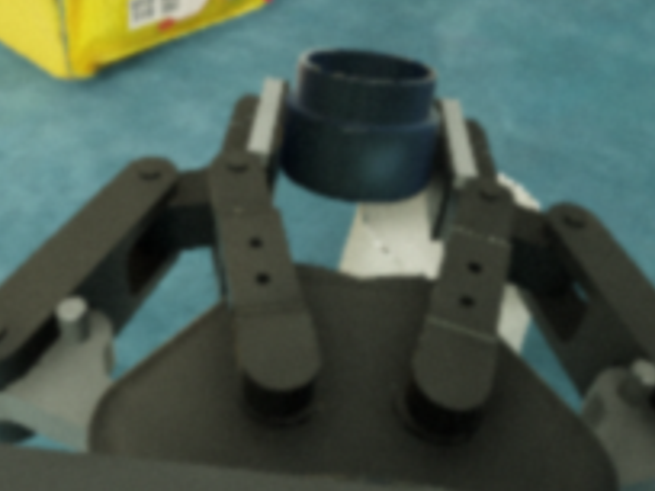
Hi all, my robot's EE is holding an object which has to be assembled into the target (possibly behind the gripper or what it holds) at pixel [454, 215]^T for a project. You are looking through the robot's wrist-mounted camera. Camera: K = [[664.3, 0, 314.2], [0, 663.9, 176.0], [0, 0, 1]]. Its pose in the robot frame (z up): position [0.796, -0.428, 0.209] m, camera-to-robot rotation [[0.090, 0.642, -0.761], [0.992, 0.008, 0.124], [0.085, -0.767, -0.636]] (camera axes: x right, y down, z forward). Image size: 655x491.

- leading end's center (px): (352,174)
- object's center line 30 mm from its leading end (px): (367,68)
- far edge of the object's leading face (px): (364,150)
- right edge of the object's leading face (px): (427,187)
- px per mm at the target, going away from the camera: 2.3
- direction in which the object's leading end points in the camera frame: [-0.11, 0.92, 0.39]
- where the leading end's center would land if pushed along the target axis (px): (349,198)
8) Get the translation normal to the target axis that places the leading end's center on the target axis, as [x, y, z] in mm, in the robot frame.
[7.1, 29.3, 0.0]
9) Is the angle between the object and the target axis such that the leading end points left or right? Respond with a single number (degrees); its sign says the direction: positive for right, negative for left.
+3
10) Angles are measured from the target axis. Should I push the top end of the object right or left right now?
Right
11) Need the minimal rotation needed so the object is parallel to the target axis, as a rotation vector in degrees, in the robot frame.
[3, 17, 0]
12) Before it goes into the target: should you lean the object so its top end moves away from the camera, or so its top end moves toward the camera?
toward
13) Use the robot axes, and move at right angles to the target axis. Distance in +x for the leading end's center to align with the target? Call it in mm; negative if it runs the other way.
+7
